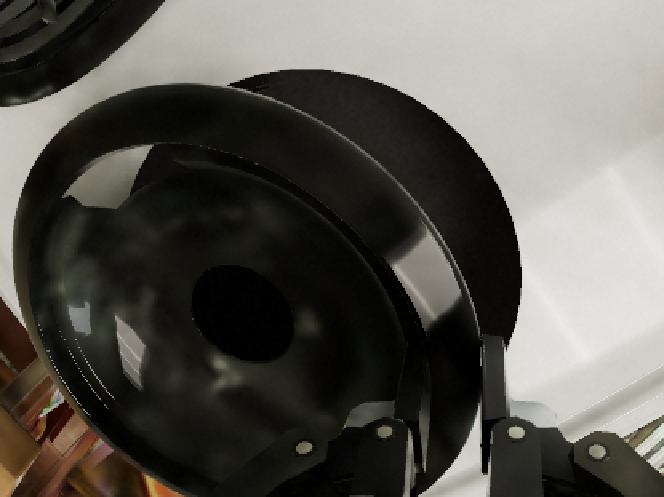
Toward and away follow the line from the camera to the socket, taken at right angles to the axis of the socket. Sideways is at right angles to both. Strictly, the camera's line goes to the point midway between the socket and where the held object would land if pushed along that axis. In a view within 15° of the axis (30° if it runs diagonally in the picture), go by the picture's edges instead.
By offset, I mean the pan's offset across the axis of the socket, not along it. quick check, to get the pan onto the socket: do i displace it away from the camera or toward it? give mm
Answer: toward the camera, 20 mm

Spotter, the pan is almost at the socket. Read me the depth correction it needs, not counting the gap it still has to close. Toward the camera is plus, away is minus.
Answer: +20 mm

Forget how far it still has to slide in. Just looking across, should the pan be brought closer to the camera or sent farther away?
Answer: closer

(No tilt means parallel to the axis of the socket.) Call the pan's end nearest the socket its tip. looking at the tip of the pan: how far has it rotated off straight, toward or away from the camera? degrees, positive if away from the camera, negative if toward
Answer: -5°

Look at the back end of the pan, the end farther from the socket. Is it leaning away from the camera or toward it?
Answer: Away

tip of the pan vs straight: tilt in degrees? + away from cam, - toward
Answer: -5°

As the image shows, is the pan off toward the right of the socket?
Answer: No

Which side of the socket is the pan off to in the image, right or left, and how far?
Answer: Left, 15 mm
